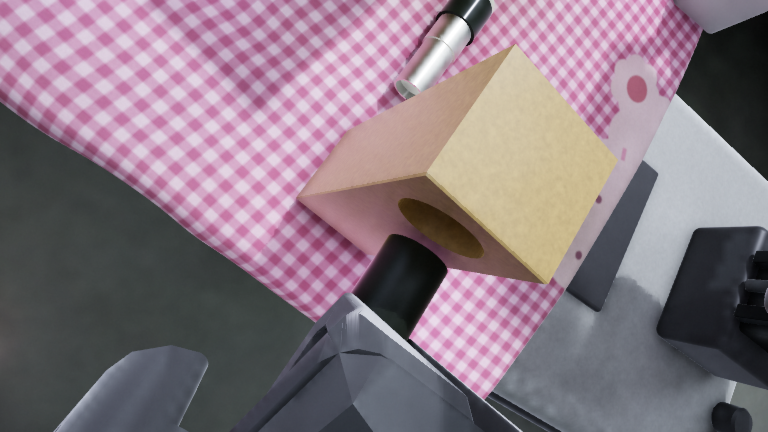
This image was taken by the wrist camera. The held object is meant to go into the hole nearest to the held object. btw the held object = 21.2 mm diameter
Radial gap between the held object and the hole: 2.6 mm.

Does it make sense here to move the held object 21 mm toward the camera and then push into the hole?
Not yet. Swing the held object's back end 5° away from the camera, pivoting on its leading end. Then make that move, and slide it straight in.
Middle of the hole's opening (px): [439, 229]
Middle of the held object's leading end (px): [417, 255]
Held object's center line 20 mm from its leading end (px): [382, 310]
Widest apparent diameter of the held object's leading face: 70 px
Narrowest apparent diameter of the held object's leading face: 22 px
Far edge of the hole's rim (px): [432, 240]
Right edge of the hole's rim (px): [482, 257]
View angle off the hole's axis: 73°
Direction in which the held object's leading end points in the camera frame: [0.53, -0.77, 0.35]
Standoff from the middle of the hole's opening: 4 mm
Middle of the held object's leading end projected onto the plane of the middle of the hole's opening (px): [424, 244]
